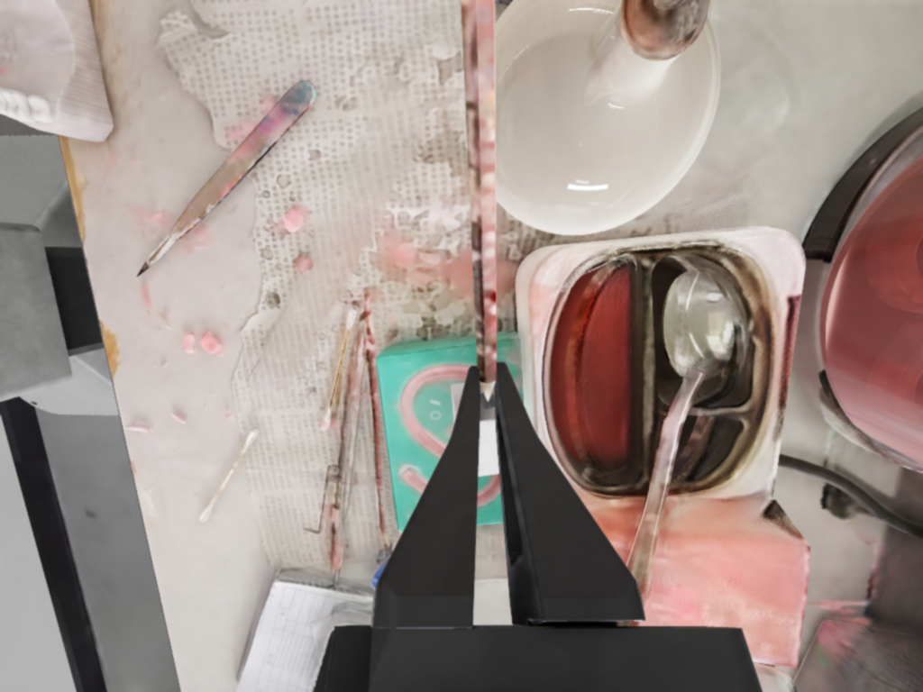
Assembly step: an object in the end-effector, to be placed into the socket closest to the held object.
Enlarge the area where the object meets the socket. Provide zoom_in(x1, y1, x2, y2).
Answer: zoom_in(450, 350, 560, 460)
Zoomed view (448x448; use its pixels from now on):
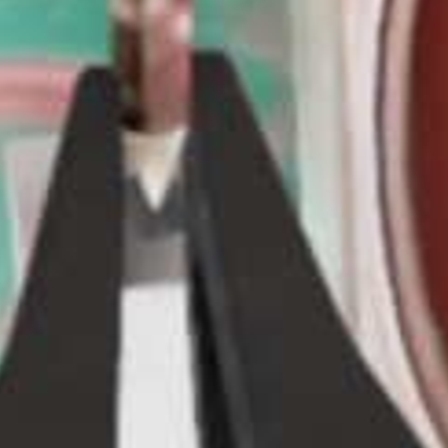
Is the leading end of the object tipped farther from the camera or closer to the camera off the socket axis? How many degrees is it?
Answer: 5° closer
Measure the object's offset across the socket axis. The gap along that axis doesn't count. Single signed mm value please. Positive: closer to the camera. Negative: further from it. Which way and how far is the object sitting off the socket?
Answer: 6.3
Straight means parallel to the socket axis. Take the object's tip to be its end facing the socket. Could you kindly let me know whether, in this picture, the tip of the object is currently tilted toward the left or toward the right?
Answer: The tip is tilted toward the right.
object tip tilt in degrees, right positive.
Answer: 2
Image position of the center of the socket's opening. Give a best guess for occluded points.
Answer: (152, 205)
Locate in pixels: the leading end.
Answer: (155, 207)
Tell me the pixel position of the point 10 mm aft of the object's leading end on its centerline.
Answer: (153, 124)
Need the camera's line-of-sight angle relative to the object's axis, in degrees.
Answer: 46
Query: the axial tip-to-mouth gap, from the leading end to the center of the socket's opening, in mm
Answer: 7.1
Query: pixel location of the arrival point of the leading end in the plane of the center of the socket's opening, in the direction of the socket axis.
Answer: (155, 256)
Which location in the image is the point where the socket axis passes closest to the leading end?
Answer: (152, 156)
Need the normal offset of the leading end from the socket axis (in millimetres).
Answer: 6.3
